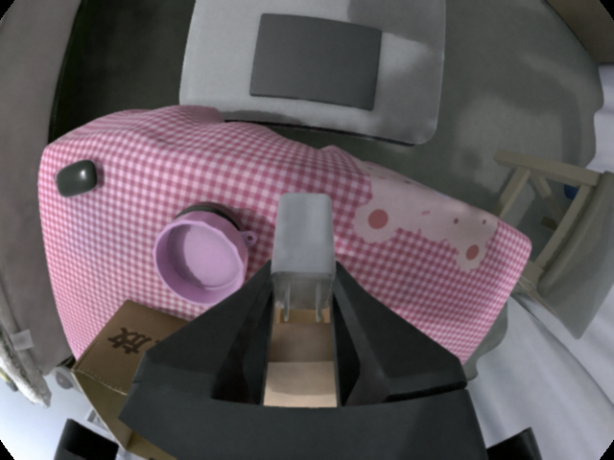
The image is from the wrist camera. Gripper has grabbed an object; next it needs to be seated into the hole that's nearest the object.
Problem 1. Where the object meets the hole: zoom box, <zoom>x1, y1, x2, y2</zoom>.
<zoom>160, 140, 390, 370</zoom>
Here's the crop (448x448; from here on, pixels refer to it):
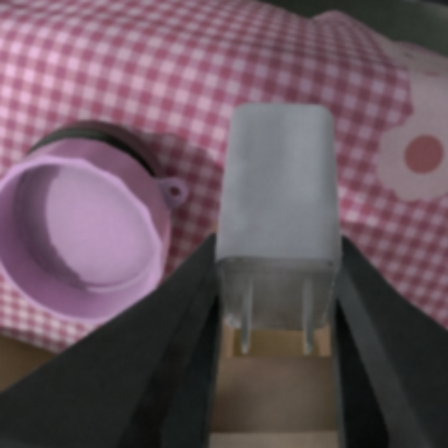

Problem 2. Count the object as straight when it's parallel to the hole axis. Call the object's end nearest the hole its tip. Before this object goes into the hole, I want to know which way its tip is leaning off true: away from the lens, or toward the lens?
Away from the lens

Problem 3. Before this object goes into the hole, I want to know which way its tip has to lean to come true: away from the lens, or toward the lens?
Toward the lens

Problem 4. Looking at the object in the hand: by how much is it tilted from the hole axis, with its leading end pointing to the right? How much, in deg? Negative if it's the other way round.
-0.7

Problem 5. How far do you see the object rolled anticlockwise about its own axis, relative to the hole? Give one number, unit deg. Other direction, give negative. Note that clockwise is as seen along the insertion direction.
-2.4

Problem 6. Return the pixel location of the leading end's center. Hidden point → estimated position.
(277, 258)

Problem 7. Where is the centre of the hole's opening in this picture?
(276, 305)

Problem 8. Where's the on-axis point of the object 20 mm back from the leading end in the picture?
(279, 220)

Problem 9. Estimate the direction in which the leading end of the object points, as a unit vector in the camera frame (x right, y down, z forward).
[-0.03, 0.62, 0.78]

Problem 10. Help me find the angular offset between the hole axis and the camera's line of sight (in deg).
53.9

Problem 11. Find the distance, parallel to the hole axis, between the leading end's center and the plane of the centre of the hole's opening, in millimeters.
16 mm

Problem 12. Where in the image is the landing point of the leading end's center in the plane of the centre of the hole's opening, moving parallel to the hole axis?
(277, 304)

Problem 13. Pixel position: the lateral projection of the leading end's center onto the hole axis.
(277, 258)
